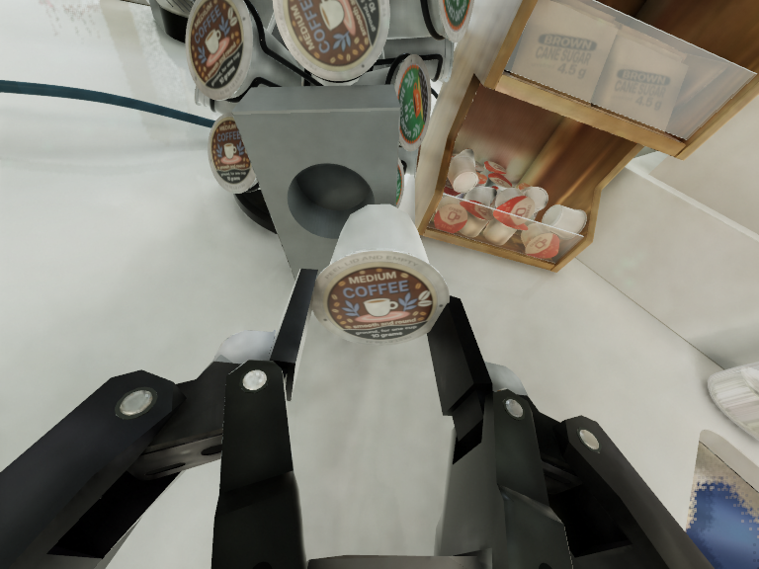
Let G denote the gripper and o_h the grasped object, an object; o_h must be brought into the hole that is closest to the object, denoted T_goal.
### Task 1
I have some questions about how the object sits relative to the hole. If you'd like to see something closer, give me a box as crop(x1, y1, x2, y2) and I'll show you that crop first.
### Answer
crop(220, 70, 480, 330)
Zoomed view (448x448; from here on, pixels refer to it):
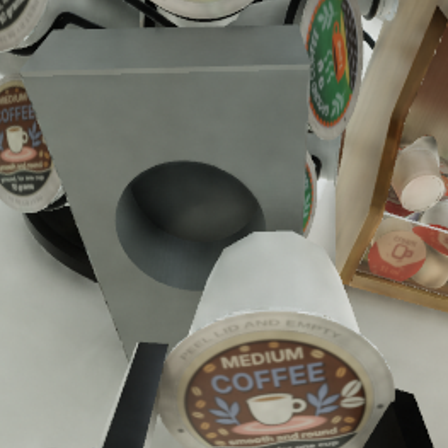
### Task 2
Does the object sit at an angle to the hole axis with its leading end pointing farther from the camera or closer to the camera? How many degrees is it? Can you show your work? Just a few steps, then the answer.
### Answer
Leading end at (274, 289)
30 mm back along its center line: (274, 359)
If it were straight, that would be at (281, 369)
The difference has a component of 9.8 px closer to the camera
At about 2.72 px/mm, that's 9.8 / 2.72 = 3.6 mm
Its rear end leans asin(3.6 / 30) = 7° that way, so its leading end points farther from the camera
So: 7° farther
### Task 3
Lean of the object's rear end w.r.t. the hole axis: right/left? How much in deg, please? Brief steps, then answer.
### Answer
Leading end at (274, 289)
30 mm back along its center line: (274, 359)
If it were straight, that would be at (281, 369)
The difference has a component of 7.9 px left
At about 4.14 px/mm, that's 7.9 / 4.14 = 1.9 mm
Its rear end leans asin(1.9 / 30) = 4° that way, so its leading end points right
So: 4° left
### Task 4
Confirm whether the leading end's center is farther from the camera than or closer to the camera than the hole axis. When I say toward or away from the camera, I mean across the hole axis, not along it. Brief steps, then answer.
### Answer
Leading end at (274, 289), hole at (192, 233)
Gap along the axis ≈ 19.1 mm
Pushed straight in, it lands at (270, 248)
Its miss has a component of 13.3 px farther from the camera
Scale that way ≈ 2.79 px/mm
Offset = 13.3 / 2.79 = 4.8 mm
So: Farther
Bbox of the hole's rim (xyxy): [115, 160, 266, 290]
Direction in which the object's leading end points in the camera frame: [0.00, -0.68, 0.73]
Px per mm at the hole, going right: 3.4
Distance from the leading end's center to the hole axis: 24.2 mm
